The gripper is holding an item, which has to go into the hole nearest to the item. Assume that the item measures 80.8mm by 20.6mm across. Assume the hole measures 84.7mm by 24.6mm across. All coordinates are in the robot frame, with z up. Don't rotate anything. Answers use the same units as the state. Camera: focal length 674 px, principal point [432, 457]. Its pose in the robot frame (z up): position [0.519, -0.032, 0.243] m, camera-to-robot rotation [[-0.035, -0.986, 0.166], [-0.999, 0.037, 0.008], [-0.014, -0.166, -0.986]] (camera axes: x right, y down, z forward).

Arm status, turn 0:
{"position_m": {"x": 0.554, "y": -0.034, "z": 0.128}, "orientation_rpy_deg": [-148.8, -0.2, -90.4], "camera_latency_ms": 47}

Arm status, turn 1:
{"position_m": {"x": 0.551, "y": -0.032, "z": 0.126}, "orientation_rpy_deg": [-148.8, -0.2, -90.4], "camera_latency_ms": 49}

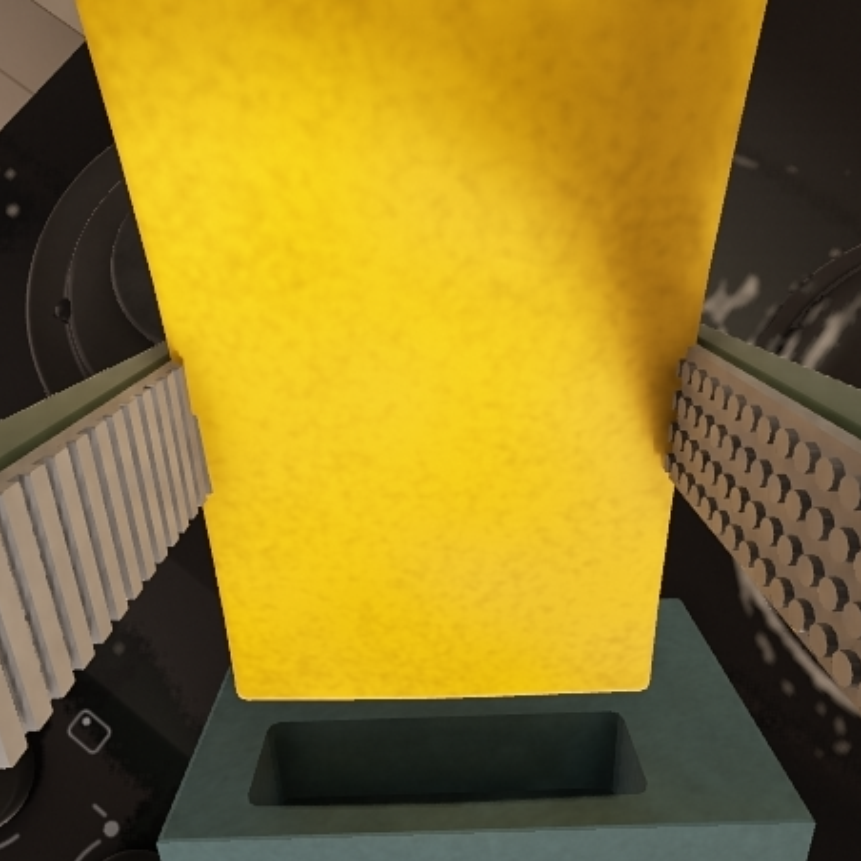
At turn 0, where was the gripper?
{"x": 0.554, "y": -0.034, "z": 0.128}

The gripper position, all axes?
{"x": 0.551, "y": -0.032, "z": 0.126}
